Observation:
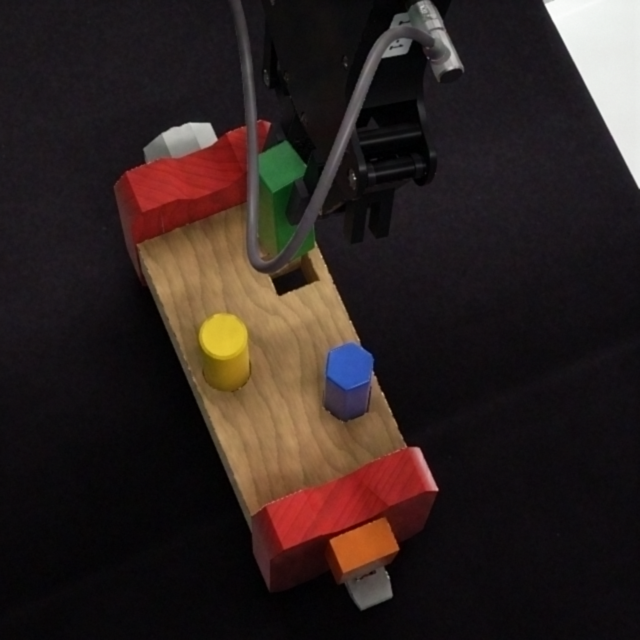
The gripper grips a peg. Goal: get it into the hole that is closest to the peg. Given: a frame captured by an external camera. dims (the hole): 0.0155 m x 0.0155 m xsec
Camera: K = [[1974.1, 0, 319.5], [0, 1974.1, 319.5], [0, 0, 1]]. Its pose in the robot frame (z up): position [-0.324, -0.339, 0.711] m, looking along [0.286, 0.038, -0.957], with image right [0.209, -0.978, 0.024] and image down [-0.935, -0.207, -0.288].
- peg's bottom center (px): (286, 242)
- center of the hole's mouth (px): (290, 268)
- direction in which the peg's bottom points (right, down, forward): [0.03, 0.42, 0.91]
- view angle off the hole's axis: 18.2 deg
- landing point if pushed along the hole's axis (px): (286, 248)
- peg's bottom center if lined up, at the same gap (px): (290, 262)
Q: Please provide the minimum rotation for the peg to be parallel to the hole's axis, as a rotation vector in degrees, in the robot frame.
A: [5, -7, 0]
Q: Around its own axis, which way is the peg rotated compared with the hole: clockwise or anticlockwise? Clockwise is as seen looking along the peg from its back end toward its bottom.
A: anticlockwise
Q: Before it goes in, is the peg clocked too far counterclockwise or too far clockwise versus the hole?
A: counterclockwise
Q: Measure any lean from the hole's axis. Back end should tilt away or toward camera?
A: toward
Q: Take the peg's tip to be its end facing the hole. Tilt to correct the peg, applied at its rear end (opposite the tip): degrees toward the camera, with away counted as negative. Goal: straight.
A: 8.3°
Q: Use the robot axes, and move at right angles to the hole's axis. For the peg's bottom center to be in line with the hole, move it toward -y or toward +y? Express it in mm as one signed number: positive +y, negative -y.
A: -2.7
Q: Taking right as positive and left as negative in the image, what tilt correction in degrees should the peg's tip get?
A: -3.3°
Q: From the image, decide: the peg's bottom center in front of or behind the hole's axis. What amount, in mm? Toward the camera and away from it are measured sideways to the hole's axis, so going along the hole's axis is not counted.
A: 7.3 mm behind
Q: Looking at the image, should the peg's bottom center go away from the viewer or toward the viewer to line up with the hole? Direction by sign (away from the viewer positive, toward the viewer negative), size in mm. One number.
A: -7.3
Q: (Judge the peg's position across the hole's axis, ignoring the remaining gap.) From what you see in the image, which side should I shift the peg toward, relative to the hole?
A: The right
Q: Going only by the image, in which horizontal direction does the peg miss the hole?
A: Leftward
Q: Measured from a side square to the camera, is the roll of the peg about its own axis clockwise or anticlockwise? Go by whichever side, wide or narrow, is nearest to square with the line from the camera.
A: anticlockwise
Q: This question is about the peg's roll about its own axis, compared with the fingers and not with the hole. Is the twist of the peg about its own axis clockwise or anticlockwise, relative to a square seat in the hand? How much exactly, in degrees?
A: 12.7 deg anticlockwise
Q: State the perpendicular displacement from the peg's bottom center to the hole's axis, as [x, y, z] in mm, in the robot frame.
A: [-6.9, -2.7, 0.0]
